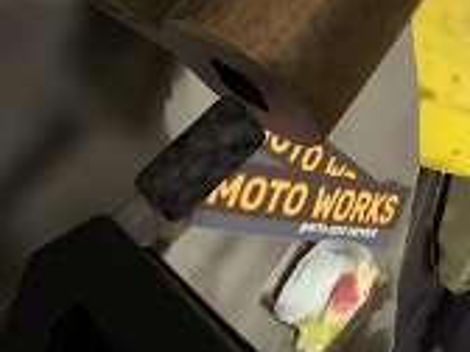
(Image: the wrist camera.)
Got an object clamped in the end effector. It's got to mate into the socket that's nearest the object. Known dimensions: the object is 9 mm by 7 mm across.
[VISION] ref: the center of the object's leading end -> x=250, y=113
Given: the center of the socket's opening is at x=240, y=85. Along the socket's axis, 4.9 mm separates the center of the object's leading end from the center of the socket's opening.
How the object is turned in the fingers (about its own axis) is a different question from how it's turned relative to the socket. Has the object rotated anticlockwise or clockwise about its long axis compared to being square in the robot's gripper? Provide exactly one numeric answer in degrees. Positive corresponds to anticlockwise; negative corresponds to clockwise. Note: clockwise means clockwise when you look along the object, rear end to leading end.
-7
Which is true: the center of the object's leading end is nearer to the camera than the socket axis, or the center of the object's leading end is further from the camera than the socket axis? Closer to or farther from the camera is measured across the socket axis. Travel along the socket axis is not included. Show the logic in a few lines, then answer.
Leading end at x=250, y=113, socket at x=240, y=85
Gap along the axis ≈ 4.9 mm
Pushed straight in, it lands at x=269, y=88
Its miss has a component of 16.1 px nearer to the camera
Scale that way ≈ 1.68 px/mm
Offset = 16.1 / 1.68 = 9.6 mm
Final answer: nearer
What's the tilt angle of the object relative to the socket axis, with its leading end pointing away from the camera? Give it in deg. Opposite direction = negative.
-8
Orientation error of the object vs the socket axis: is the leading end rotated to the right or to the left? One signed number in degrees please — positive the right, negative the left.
8
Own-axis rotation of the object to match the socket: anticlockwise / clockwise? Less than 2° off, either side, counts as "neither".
clockwise
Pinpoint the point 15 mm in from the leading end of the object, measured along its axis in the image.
x=176, y=182
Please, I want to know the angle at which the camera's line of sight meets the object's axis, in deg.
85
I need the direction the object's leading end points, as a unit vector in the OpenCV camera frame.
[0.73, -0.67, 0.11]
